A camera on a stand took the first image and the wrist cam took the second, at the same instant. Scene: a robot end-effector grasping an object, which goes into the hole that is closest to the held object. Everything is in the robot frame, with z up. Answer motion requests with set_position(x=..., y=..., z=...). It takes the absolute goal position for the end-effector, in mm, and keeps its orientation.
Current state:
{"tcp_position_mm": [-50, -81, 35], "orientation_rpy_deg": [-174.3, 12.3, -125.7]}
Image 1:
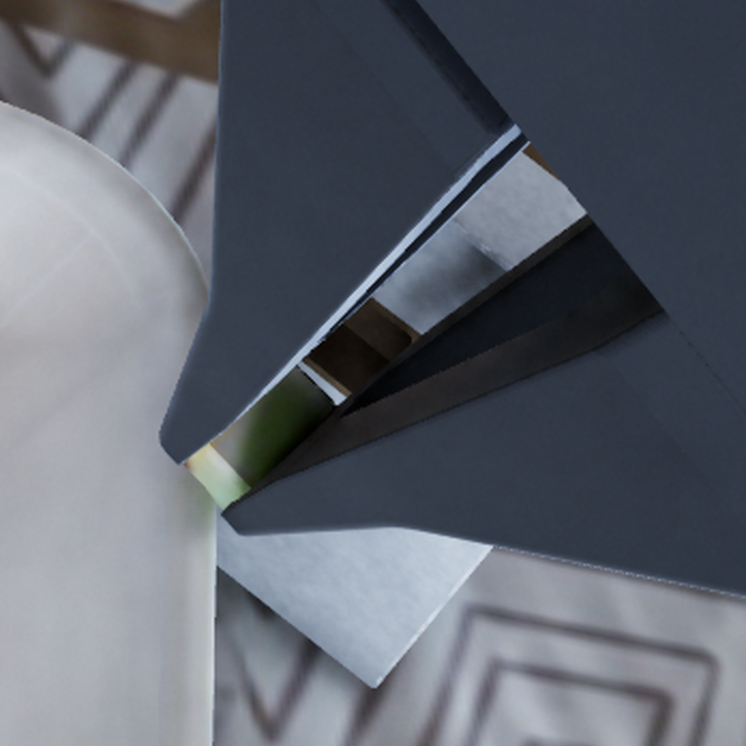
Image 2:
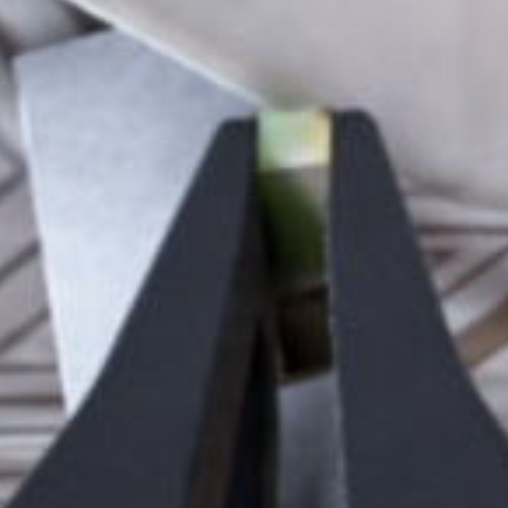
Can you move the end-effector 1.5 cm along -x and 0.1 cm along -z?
set_position(x=-65, y=-81, z=34)
